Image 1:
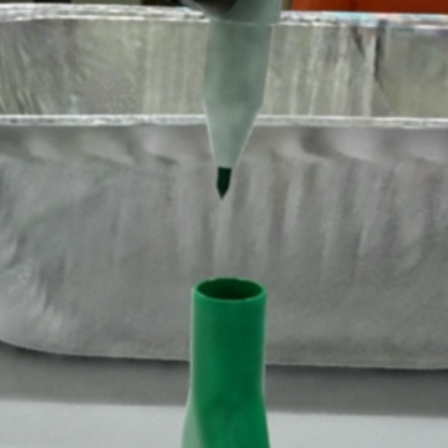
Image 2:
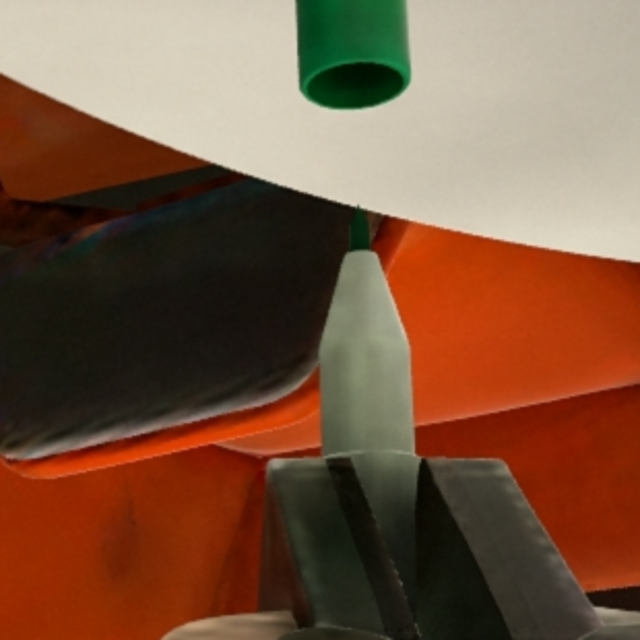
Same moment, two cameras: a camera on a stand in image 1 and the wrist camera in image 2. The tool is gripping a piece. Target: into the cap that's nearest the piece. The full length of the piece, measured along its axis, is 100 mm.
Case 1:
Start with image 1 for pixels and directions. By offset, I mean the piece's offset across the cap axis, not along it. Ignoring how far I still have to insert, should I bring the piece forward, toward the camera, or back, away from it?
I should bring it back.
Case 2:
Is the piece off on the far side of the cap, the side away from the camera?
No
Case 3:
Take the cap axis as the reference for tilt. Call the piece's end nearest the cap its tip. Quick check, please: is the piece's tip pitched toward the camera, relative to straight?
Yes
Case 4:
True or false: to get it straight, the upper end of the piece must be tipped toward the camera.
True
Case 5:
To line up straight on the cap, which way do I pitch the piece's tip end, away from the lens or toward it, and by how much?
Away from the lens, 3°
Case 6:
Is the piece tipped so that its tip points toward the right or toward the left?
Its tip points toward the left.
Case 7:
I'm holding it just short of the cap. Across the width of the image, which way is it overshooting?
To the left.
